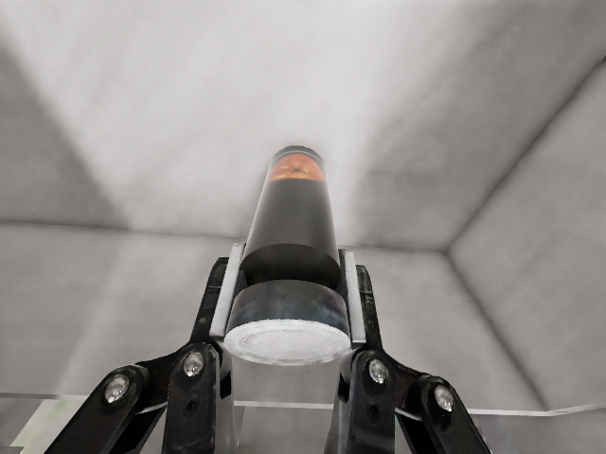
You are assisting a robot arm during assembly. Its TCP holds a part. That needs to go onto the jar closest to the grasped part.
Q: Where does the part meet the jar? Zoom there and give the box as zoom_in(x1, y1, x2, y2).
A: zoom_in(220, 190, 410, 380)
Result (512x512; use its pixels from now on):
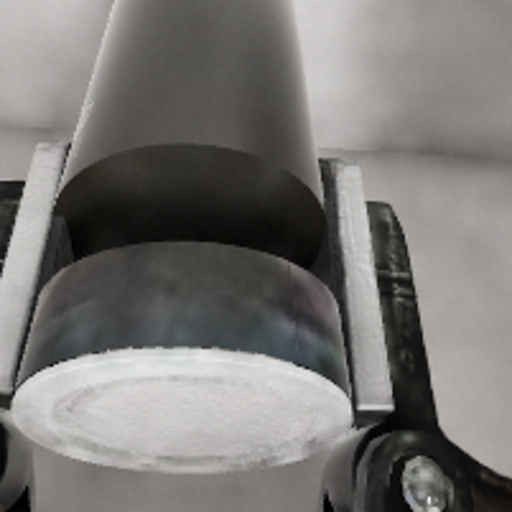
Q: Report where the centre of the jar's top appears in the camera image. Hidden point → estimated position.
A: (190, 238)
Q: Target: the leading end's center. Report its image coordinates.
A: (189, 323)
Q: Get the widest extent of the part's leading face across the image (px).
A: 301 px
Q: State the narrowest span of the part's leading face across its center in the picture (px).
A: 138 px
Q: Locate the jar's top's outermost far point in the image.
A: (185, 306)
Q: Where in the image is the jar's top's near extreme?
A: (196, 143)
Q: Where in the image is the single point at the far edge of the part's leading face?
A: (185, 380)
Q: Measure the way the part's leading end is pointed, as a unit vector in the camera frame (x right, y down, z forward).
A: [0.00, -0.68, 0.73]
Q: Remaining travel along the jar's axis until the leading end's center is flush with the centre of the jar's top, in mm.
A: 11.3 mm
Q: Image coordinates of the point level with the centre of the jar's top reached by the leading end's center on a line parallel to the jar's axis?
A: (193, 251)
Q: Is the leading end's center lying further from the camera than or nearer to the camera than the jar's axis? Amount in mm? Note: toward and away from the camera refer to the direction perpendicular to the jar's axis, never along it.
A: Further, 3.4 mm
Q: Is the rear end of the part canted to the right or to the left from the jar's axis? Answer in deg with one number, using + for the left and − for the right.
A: -1
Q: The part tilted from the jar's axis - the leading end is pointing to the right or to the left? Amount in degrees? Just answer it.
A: Left, 1°
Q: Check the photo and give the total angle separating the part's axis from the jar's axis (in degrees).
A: 1°
